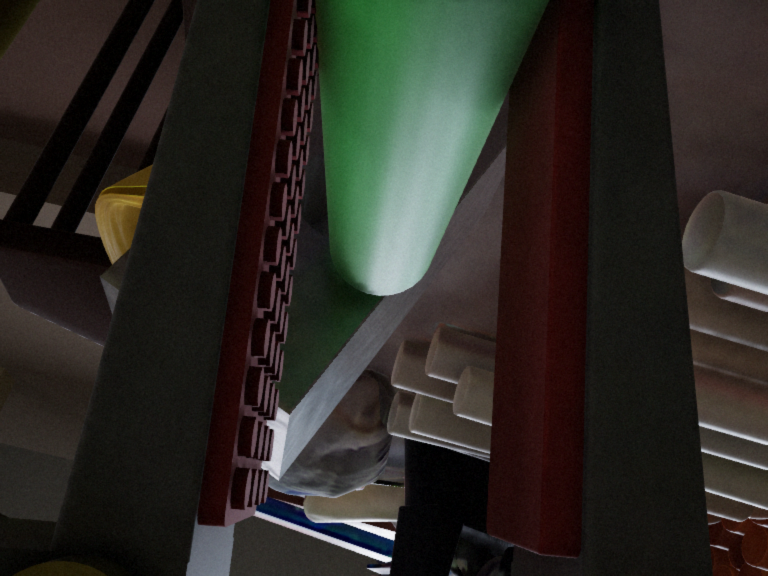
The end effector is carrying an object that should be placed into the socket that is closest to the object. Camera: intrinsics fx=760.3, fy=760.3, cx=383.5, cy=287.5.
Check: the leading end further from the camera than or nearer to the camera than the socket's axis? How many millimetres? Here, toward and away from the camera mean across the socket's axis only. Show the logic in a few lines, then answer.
Leading end at (381, 246), socket at (352, 194)
Gap along the axis ≈ 3.2 mm
Pushed straight in, it lands at (379, 253)
Its miss has a component of 50.4 px nearer to the camera
Scale that way ≈ 3.64 px/mm
Offset = 50.4 / 3.64 = 13.8 mm
Final answer: Nearer, 13.8 mm
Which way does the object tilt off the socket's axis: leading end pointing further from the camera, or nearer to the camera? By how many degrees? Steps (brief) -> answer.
If it were straight, the object would be seen about 33° from end-on
It's seen about 16° from end-on
Its rear end leans 33 - 16 = 17° nearer to the camera, so its leading end points further from the camera
Final answer: Further, 17°
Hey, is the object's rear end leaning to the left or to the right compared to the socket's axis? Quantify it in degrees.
Left, 3°
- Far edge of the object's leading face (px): (392, 198)
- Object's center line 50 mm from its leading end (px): (397, 159)
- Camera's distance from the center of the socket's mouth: 17.8 cm
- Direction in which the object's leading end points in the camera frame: [-0.05, 0.22, 0.97]
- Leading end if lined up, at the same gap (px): (353, 186)
